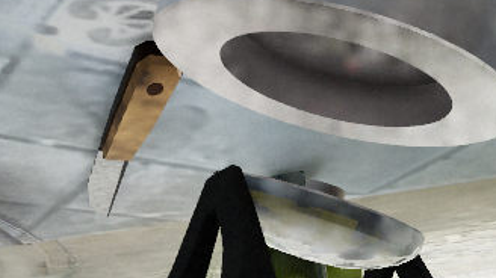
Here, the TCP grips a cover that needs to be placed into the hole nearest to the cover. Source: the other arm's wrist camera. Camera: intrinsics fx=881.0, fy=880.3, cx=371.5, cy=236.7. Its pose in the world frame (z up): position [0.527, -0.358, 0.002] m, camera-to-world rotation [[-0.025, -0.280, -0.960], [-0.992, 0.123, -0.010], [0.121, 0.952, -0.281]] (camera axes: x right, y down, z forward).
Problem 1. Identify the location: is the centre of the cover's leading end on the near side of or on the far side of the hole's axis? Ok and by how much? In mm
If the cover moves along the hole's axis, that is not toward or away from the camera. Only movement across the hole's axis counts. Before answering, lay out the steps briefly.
Leading end at [326, 185], hole at [336, 84]
Gap along the axis ≈ 30.0 mm
Pushed straight in, it lands at [345, 104]
Its miss has a component of 17.6 px to the far side
Scale that way ≈ 0.93 px/mm
Offset = 17.6 / 0.93 = 18.9 mm
So: Far side, 18.9 mm

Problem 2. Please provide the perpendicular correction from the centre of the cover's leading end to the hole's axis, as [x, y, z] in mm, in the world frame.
[19.3, 2.1, 1.3]

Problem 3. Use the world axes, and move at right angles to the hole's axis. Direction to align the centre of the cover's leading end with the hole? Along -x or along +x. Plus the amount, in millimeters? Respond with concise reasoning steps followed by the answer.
Move right ≈ -4.5 mm, along [-0.15, -0.94, 0.31]
Move to the far side ≈ -18.9 mm, along [-0.98, 0.11, -0.14]
x: -4.5 × -0.15 + -18.9 × -0.98 = 19.2 mm
So: +x, 19.2 mm

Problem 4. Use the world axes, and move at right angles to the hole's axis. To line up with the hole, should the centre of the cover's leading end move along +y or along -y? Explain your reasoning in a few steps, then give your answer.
Move right ≈ -4.5 mm, along [-0.15, -0.94, 0.31]
Move to the far side ≈ -18.9 mm, along [-0.98, 0.11, -0.14]
y: -4.5 × -0.94 + -18.9 × 0.11 = 2.2 mm
So: +y

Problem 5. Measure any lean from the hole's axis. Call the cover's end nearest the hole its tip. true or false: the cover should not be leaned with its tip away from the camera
false

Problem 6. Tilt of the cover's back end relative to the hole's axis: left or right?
Left

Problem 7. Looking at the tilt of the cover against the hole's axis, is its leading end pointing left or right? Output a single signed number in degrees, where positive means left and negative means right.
-4

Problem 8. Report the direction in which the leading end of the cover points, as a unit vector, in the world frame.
[0.18, -0.40, -0.90]

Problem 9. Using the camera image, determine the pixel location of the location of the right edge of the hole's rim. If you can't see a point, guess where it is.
[450, 112]

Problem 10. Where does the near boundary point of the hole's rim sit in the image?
[345, 40]

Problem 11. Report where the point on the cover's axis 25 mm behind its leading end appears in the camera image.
[305, 254]

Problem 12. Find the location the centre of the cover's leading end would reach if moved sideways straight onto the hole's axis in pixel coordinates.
[316, 170]
